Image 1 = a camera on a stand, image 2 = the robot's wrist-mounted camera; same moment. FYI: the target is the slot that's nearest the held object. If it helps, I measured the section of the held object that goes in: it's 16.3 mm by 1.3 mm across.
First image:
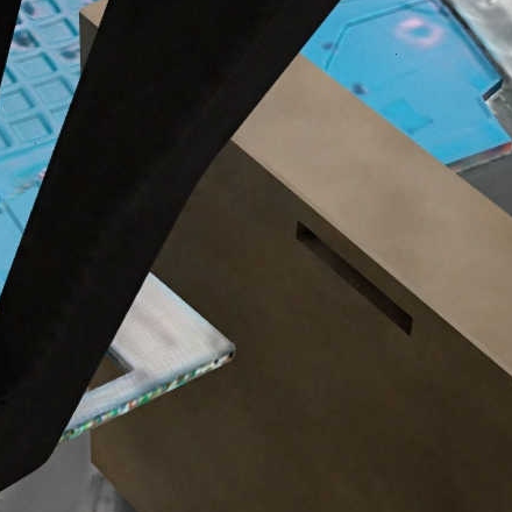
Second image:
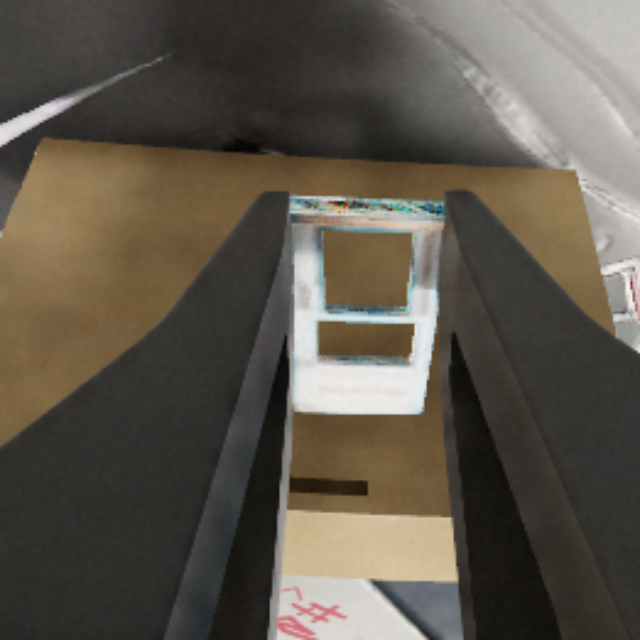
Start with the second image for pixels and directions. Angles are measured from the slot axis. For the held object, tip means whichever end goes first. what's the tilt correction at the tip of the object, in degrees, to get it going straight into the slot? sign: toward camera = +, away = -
+9°

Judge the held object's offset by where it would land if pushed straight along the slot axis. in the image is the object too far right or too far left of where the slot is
too far right

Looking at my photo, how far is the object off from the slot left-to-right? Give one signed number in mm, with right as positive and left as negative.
+6.3 mm
